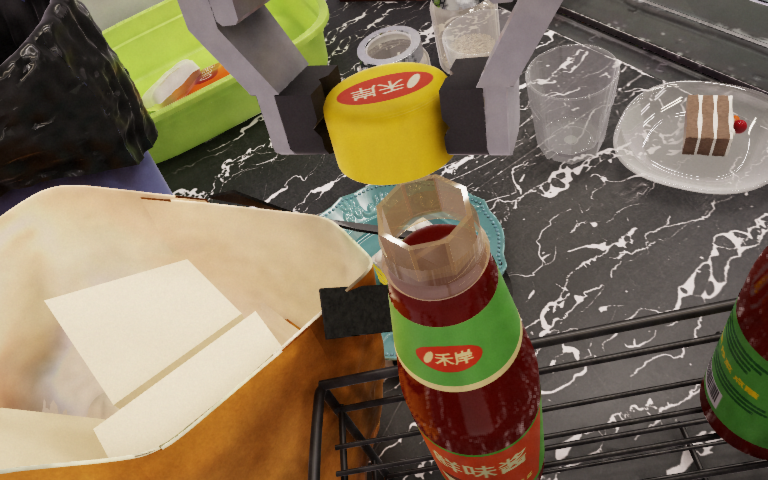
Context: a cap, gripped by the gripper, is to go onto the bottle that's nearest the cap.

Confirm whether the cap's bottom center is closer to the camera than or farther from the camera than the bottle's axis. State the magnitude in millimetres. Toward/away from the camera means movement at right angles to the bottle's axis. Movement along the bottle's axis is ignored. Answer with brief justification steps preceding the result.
Bottom at [397, 149], bottle at [422, 210]
Gap along the axis ≈ 11.7 mm
Pushed straight on, it lands at [406, 181]
Its miss has a component of 32.5 px farther from the camera
Scale that way ≈ 2.76 px/mm
Offset = 32.5 / 2.76 = 11.8 mm
Answer: Farther, 11.8 mm
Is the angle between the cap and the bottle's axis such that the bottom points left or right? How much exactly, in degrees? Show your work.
Bottom at [397, 149]
10 mm back along its center line: [390, 114]
If it were straight, that would be at [388, 118]
The difference has a component of 2.9 px right
At about 4.17 px/mm, that's 2.9 / 4.17 = 0.7 mm
Its back end leans asin(0.7 / 10) = 4° that way, so its bottom points left
Answer: Left, 4 degrees
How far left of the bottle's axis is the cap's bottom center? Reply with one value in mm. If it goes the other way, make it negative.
1.9
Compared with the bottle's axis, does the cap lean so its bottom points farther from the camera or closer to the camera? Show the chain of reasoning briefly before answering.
Bottom at [397, 149]
10 mm back along its center line: [390, 114]
If it were straight, that would be at [388, 118]
The difference has a component of 4.5 px farther from the camera
At about 2.61 px/mm, that's 4.5 / 2.61 = 1.7 mm
Its back end leans asin(1.7 / 10) = 10° that way, so its bottom points closer to the camera
Answer: Closer
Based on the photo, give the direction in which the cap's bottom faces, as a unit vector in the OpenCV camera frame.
[0.19, 0.75, 0.64]
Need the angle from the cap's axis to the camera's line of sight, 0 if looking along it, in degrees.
59 degrees
